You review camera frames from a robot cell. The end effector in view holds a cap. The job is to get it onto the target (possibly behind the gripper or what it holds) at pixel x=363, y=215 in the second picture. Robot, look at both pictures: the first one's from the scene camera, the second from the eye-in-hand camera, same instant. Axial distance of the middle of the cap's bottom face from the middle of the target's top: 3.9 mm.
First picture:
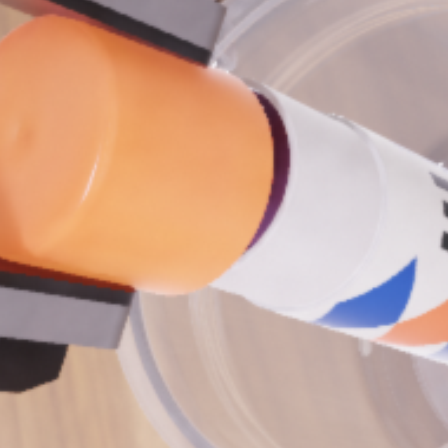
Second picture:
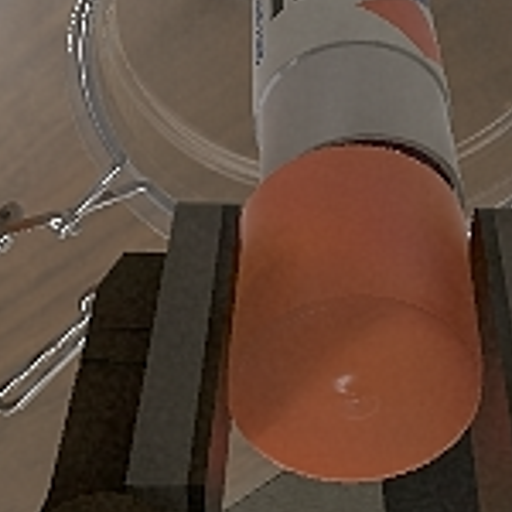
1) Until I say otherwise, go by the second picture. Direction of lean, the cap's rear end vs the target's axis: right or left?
Left

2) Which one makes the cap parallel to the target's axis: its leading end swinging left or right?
Left

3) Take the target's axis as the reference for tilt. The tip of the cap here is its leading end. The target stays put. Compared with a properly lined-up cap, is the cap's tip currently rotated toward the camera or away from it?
The tip is rotated 4° away from the camera.

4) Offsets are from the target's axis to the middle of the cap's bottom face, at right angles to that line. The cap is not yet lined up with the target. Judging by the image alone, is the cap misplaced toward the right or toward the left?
Toward the left

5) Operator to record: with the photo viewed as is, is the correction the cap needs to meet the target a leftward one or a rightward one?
Rightward
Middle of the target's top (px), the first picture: (207, 175)
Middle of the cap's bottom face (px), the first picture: (183, 180)
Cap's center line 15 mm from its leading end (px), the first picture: (89, 153)
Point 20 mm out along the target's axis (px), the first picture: (94, 130)
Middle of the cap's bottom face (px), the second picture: (353, 238)
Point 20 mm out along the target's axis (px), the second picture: (377, 339)
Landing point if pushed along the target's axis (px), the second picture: (350, 216)
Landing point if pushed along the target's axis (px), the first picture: (203, 188)
